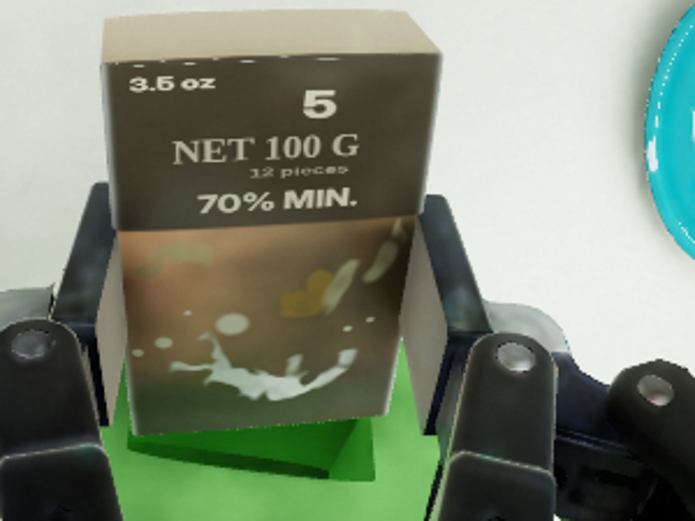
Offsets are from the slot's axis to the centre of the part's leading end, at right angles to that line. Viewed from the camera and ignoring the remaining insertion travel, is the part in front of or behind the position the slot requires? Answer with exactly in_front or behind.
behind
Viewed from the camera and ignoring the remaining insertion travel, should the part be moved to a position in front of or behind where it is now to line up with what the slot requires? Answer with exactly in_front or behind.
in_front
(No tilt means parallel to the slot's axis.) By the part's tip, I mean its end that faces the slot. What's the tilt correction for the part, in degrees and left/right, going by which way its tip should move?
13° left
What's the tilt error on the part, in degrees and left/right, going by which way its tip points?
13° right
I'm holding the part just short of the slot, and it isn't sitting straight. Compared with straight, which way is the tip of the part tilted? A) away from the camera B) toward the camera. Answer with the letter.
B
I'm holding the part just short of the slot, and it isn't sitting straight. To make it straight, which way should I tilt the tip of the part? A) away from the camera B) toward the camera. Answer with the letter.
A
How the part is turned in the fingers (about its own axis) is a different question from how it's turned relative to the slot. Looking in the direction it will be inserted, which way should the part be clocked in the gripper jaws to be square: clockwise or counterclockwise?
Clockwise
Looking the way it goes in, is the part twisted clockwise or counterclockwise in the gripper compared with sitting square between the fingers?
It's twisted counterclockwise in the gripper.
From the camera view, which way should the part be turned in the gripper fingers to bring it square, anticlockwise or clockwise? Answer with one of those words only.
clockwise
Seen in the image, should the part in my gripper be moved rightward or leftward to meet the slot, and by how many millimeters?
Rightward, 2 mm
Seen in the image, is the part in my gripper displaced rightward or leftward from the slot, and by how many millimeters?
Leftward, 2 mm
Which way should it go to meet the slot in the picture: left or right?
Right
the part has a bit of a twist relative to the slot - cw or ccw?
ccw
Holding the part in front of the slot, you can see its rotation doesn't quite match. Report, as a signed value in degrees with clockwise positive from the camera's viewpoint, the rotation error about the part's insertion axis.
-8 degrees
